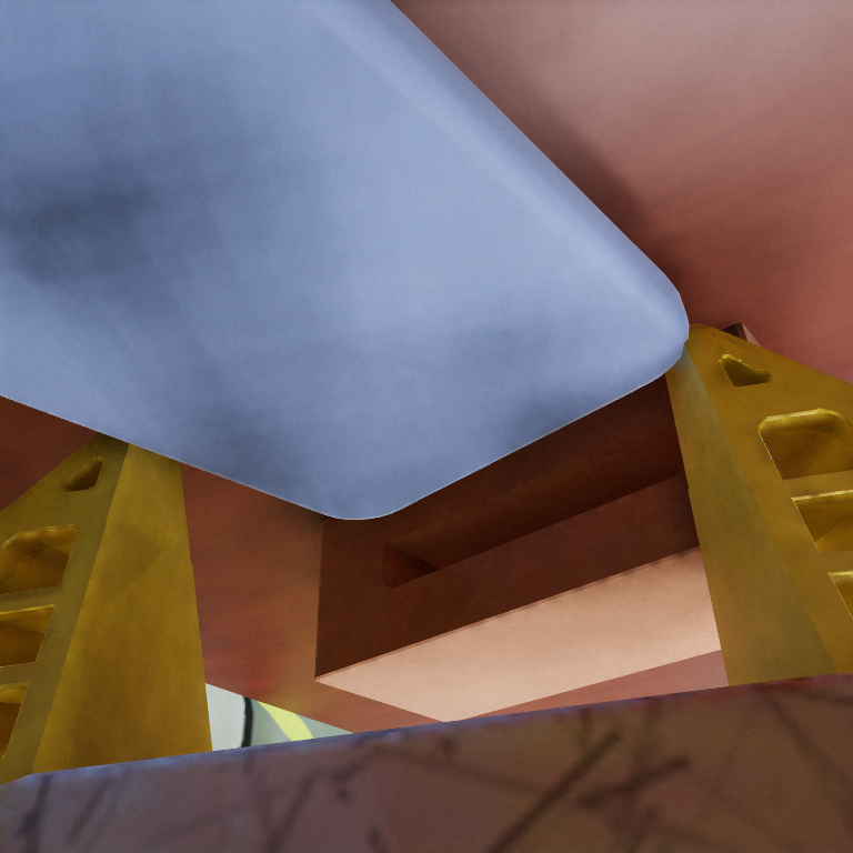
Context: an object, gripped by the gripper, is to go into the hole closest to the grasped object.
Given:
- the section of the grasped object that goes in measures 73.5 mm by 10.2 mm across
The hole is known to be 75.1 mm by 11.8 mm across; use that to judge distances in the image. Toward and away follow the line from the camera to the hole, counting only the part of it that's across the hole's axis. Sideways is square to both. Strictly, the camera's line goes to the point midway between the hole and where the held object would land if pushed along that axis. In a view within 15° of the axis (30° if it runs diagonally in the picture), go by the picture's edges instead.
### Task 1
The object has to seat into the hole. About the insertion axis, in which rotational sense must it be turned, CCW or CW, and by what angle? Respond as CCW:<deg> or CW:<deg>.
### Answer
CW:2
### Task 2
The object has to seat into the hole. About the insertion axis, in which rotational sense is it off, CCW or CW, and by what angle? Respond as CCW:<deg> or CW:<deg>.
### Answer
CCW:2
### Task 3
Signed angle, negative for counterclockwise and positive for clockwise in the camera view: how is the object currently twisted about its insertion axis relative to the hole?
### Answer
-2°
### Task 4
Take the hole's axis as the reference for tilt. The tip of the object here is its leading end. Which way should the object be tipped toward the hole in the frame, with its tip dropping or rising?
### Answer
dropping
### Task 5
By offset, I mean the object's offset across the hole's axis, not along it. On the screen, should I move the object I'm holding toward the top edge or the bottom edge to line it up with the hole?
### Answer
bottom
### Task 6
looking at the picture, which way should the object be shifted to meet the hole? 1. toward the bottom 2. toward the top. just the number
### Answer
1
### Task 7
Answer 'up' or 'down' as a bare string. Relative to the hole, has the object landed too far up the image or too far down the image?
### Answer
up
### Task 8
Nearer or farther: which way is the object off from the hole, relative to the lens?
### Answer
Nearer
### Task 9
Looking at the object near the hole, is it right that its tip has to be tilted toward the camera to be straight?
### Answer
Yes
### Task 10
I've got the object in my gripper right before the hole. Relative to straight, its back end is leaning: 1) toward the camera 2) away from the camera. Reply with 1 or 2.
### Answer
1
